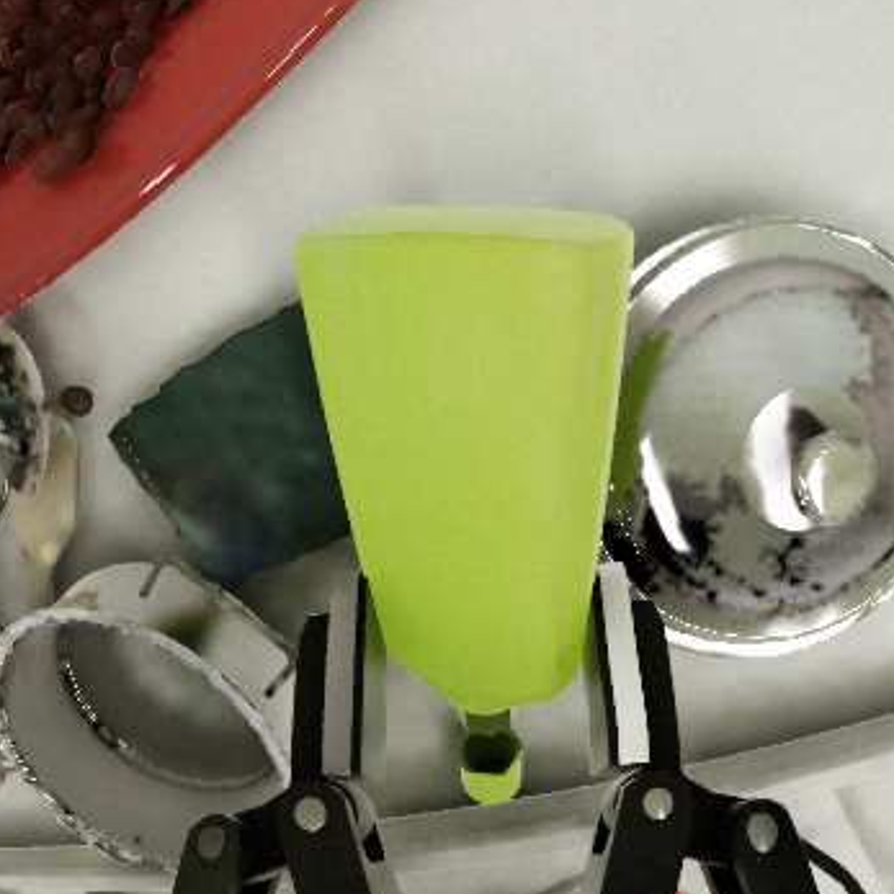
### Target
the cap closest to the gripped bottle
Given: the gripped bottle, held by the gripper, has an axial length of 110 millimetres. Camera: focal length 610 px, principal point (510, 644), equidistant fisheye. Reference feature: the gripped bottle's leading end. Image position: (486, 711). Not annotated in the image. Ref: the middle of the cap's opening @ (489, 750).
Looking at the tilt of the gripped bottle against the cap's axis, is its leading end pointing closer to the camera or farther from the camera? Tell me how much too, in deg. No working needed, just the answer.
6 degrees farther
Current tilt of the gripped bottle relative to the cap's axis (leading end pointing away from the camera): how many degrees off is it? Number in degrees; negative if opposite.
6
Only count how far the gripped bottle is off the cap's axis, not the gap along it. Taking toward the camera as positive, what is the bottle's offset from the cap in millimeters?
9 mm
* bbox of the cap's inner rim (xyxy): [461, 728, 516, 773]
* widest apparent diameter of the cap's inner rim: 55 px
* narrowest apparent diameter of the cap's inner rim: 45 px
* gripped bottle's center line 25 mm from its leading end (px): (482, 648)
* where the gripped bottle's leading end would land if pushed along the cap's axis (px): (493, 775)
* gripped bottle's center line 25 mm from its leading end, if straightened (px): (480, 639)
